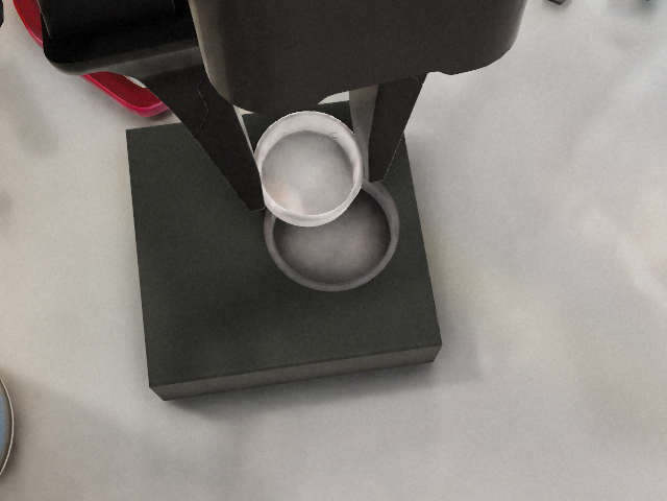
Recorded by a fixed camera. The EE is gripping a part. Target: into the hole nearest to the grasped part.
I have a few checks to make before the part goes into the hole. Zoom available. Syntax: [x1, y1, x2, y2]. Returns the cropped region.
[200, 0, 510, 310]
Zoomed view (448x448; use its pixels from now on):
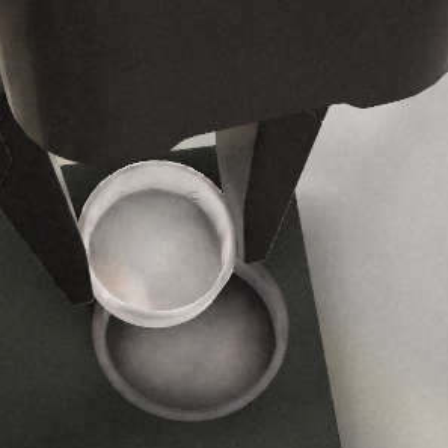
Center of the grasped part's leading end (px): (154, 255)
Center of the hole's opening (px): (190, 326)
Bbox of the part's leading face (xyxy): [81, 183, 228, 328]
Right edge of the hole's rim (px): (278, 323)
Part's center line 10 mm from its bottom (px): (156, 244)
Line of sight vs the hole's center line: 18 degrees
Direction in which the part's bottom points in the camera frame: [-0.06, 0.13, 0.99]
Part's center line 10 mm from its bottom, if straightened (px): (153, 235)
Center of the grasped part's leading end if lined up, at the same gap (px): (190, 314)
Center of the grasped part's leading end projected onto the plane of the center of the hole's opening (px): (155, 269)
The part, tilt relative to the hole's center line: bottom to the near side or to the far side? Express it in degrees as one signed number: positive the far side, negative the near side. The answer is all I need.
10
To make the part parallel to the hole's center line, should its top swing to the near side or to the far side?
Far side
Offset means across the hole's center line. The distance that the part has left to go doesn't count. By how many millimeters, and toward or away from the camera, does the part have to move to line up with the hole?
12 mm toward the camera.
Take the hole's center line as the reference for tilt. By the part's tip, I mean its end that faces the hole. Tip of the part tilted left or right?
Left
